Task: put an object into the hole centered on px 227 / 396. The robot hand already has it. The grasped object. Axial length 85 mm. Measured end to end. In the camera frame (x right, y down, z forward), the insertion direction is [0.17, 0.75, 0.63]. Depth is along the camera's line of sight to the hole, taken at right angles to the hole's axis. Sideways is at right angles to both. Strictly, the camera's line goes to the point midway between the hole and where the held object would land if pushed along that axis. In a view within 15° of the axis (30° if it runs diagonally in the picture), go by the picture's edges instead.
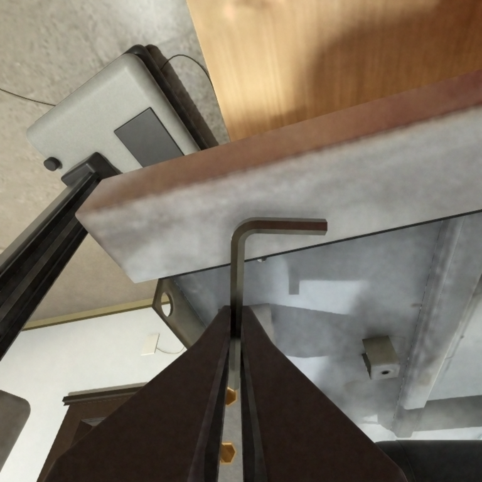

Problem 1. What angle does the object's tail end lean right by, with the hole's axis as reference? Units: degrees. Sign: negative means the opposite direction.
16

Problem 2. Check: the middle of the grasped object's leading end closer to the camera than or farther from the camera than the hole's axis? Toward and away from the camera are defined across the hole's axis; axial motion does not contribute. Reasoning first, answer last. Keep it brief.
Leading end at [234, 385], hole at [227, 396]
Gap along the axis ≈ 22.0 mm
Pushed straight in, it lands at [242, 403]
Its miss has a component of 14.5 px closer to the camera
Scale that way ≈ 1.97 px/mm
Offset = 14.5 / 1.97 = 7.4 mm
=> Closer

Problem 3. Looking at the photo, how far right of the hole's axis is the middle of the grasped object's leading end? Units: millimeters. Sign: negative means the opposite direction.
5.0

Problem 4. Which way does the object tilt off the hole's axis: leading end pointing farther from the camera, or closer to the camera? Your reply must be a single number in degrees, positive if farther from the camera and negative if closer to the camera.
-5
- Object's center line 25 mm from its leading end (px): [236, 347]
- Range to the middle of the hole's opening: 16.7 cm
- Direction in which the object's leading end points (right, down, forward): [-0.04, 0.88, 0.47]
